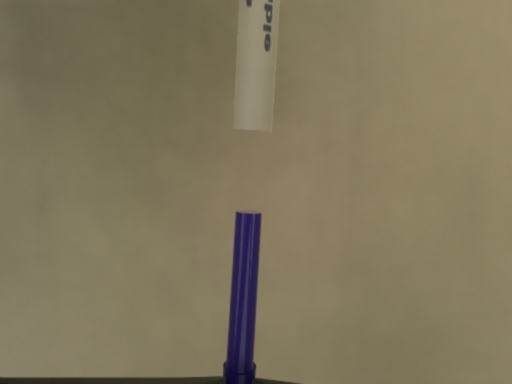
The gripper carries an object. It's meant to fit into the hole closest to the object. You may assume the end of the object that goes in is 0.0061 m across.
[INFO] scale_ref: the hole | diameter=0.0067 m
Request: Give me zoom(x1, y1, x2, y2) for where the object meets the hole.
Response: zoom(80, 74, 390, 384)
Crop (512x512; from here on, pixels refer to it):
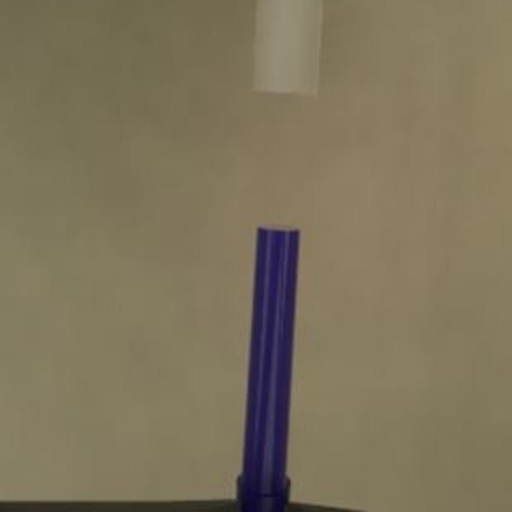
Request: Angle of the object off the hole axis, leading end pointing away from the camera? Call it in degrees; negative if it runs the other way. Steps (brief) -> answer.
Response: Leading end at x=278, y=227
30 mm back along its center line: x=266, y=437
If it were straight, that would be at x=267, y=428
The difference has a component of 10.4 px nearer to the camera
At about 3.74 px/mm, that's 10.4 / 3.74 = 2.8 mm
Its rear end leans asin(2.8 / 30) = 5° that way, so its leading end points further from the camera
=> 5
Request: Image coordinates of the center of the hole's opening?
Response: x=284, y=92
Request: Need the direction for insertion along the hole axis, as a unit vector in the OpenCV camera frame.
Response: [0.06, -0.99, -0.16]
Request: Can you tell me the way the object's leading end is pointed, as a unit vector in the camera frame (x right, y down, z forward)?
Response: [0.06, -1.00, -0.06]
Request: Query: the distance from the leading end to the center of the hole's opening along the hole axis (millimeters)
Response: 18.5 mm
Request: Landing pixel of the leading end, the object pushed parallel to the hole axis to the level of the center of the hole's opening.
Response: x=285, y=92
